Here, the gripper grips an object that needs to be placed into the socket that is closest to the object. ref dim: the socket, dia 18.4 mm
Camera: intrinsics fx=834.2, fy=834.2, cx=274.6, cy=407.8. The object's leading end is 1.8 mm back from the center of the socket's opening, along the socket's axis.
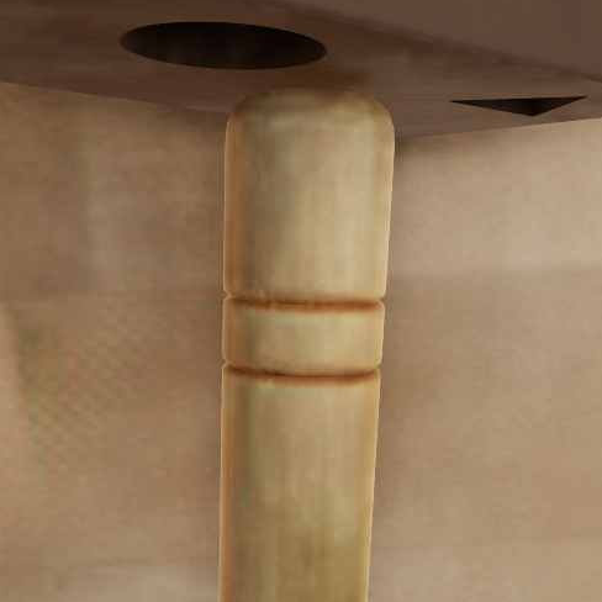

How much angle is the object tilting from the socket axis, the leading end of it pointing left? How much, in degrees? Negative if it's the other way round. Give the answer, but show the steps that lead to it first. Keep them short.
Leading end at (310, 93)
50 mm back along its center line: (297, 556)
If it were straight, that would be at (289, 561)
The difference has a component of 8.3 px right
At about 8.8 px/mm, that's 8.3 / 8.8 = 0.9 mm
Its rear end leans asin(0.9 / 50) = 1° that way, so its leading end points left
Answer: +1
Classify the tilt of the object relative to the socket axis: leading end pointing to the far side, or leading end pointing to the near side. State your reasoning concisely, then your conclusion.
If it were straight, the object would be seen about 81° from end-on
It's seen about 82° from end-on
Its rear end leans 82 - 81 = 1° to the far side, so its leading end points to the near side
Answer: near side
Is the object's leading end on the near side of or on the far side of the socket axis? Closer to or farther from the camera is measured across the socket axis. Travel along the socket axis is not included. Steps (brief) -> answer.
Leading end at (310, 93), socket at (223, 48)
Gap along the axis ≈ 1.8 mm
Pushed straight in, it lands at (311, 74)
Its miss has a component of 22.3 px to the far side
Scale that way ≈ 2.2 px/mm
Offset = 22.3 / 2.2 = 10.1 mm
Answer: far side
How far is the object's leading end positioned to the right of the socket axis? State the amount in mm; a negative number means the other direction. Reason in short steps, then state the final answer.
Leading end at (310, 93), socket at (223, 48)
Gap along the axis ≈ 1.8 mm
Pushed straight in, it lands at (311, 74)
Its miss has a component of 88.5 px right
Scale that way ≈ 10.61 px/mm
Offset = 88.5 / 10.61 = 8.3 mm
Answer: +8.3
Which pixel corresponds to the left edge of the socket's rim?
(118, 43)
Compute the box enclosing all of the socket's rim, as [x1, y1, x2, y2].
[119, 21, 326, 69]
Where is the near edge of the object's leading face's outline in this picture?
(315, 81)
